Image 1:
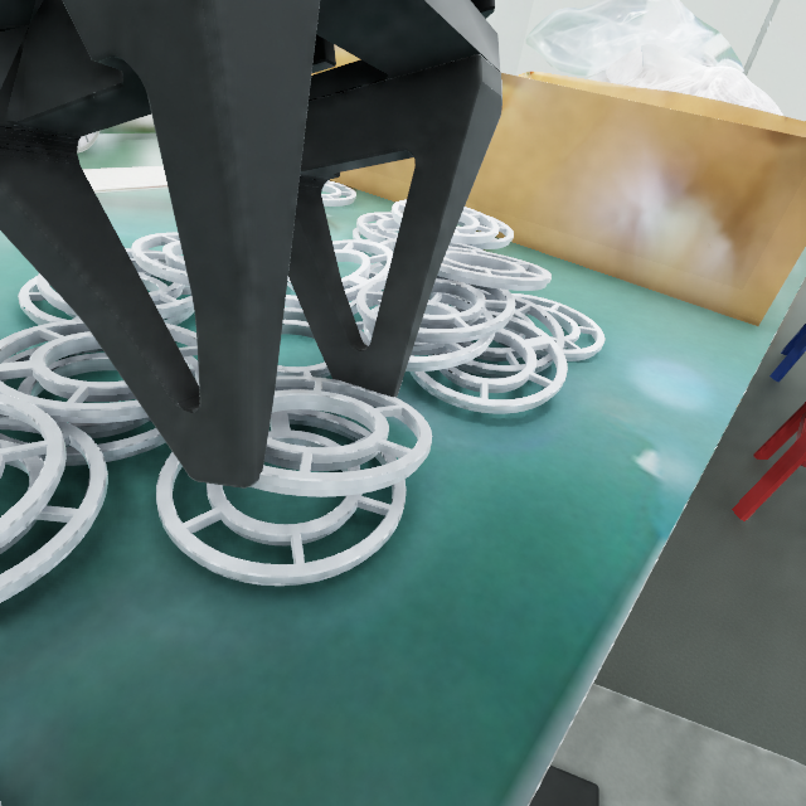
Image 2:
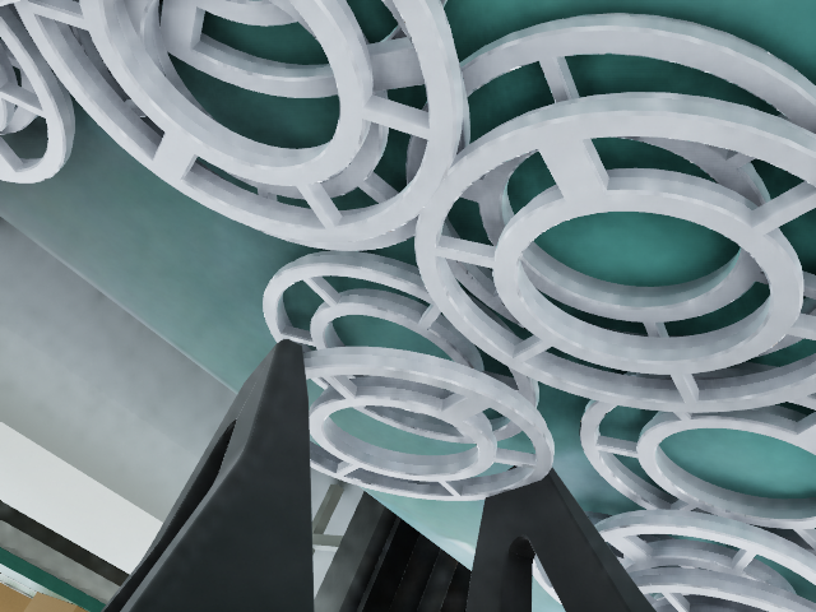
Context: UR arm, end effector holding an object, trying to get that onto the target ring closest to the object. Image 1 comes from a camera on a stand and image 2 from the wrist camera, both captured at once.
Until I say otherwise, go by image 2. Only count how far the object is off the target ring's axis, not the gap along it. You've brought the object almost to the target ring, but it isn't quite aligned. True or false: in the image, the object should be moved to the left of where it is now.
True
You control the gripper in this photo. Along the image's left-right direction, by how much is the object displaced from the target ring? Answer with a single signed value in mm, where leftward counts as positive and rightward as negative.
-6 mm
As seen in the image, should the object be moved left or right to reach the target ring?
Left
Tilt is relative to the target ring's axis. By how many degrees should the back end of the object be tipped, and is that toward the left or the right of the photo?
12°, toward the left.
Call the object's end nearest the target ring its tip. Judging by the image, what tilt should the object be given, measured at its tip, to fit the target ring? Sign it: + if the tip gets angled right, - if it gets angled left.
12°
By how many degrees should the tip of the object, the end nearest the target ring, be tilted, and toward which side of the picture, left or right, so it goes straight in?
12° to the right
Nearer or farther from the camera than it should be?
farther
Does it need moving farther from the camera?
No.
